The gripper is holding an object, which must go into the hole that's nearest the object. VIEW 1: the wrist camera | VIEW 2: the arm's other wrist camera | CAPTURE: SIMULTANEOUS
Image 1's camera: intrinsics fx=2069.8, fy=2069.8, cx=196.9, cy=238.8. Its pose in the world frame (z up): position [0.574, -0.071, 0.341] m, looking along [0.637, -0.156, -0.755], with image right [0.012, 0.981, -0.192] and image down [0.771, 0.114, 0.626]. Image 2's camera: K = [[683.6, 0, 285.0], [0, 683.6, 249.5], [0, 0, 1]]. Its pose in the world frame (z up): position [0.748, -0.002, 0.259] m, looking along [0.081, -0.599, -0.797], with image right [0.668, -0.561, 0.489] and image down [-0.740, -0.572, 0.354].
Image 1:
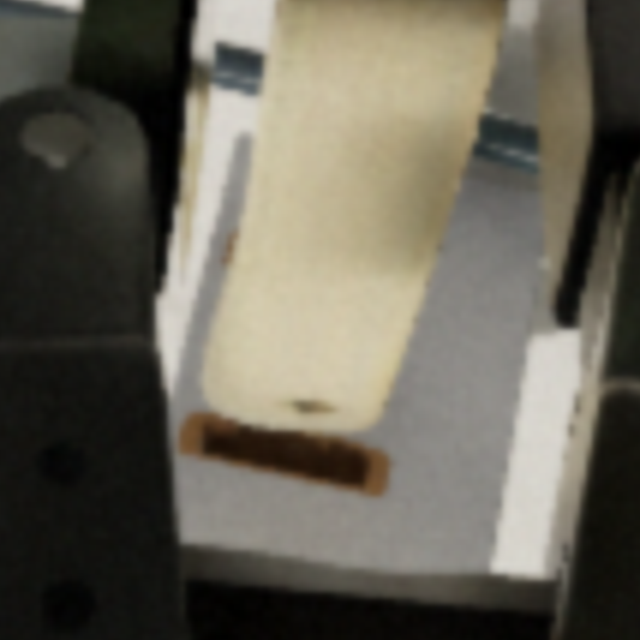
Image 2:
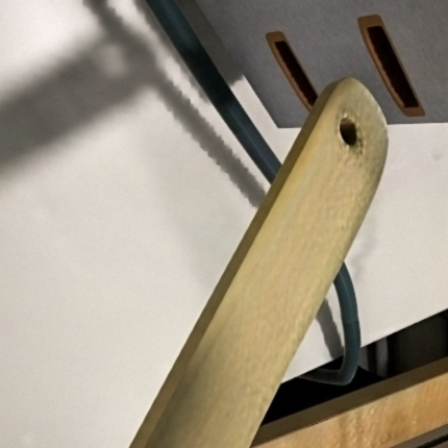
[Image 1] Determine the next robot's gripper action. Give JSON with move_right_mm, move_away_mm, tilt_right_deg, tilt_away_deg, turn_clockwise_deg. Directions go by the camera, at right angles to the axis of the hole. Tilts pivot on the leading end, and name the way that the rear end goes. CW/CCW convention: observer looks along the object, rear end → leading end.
{"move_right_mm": -0.1, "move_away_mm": -0.7, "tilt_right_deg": 0, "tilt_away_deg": 11, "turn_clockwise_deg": 7}
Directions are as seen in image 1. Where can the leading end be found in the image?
(290, 413)
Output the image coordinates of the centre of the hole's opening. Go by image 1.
(284, 450)
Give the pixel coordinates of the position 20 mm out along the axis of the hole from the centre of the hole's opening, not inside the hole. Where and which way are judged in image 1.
(292, 401)
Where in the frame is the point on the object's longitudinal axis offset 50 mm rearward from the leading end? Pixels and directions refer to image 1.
(306, 329)
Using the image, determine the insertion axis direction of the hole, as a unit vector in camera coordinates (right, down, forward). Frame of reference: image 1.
[-0.02, 0.48, 0.88]
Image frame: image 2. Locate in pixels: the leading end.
(367, 100)
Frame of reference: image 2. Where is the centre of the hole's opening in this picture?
(390, 69)
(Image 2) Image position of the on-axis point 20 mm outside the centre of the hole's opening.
(358, 116)
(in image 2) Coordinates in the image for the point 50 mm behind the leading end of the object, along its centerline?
(302, 232)
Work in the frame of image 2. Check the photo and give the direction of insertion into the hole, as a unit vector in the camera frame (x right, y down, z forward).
[0.50, -0.75, 0.42]
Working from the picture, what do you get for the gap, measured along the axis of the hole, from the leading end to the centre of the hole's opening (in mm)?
13.6 mm
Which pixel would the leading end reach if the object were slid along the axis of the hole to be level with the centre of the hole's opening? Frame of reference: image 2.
(388, 69)
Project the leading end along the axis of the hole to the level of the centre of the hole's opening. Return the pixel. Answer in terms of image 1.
(285, 446)
